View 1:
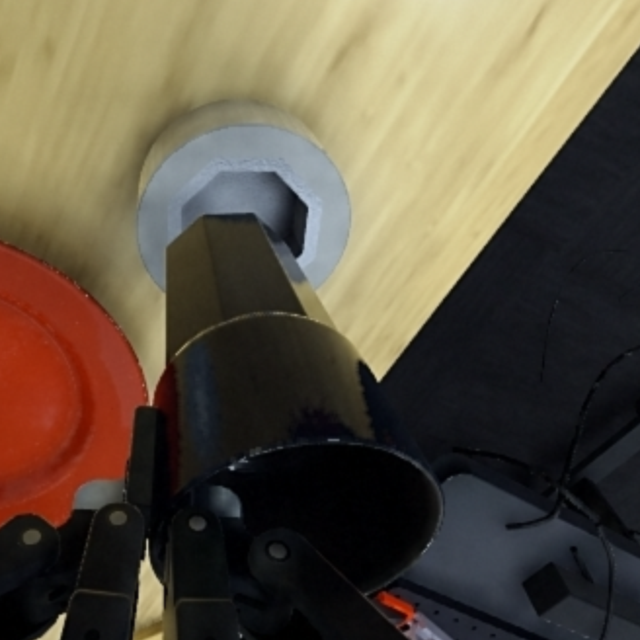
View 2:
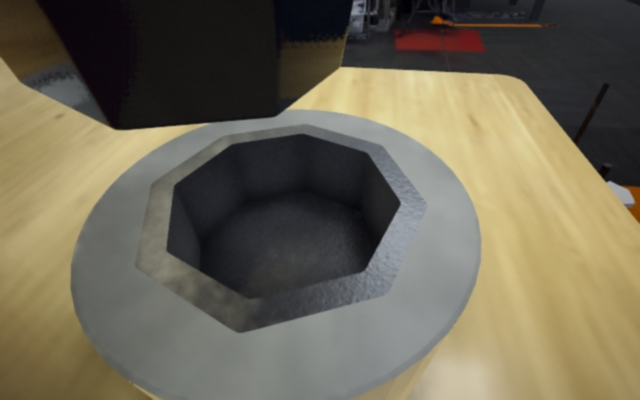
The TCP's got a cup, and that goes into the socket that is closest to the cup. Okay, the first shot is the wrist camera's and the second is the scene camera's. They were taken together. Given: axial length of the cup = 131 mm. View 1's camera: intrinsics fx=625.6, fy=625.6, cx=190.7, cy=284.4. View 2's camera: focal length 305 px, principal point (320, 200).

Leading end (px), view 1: (224, 265)
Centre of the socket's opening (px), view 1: (243, 230)
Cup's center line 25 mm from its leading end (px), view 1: (233, 299)
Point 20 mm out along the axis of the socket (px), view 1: (248, 249)
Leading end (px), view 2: (198, 52)
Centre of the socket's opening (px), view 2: (283, 193)
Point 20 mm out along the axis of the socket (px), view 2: (275, 130)
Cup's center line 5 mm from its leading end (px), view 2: (192, 23)
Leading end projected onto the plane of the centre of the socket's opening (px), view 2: (237, 198)
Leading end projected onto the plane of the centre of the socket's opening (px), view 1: (218, 227)
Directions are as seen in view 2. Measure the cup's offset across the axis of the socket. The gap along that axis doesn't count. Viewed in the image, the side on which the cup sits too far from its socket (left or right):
Left
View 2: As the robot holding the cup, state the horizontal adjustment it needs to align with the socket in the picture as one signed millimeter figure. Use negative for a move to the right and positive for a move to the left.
-12.6 mm
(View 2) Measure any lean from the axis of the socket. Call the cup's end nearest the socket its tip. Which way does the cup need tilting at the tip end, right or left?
Right
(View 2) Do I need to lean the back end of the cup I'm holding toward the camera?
No.
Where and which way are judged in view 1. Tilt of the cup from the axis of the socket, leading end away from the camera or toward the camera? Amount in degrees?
Toward, 5.6 deg
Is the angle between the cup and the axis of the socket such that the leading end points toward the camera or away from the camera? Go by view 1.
Toward
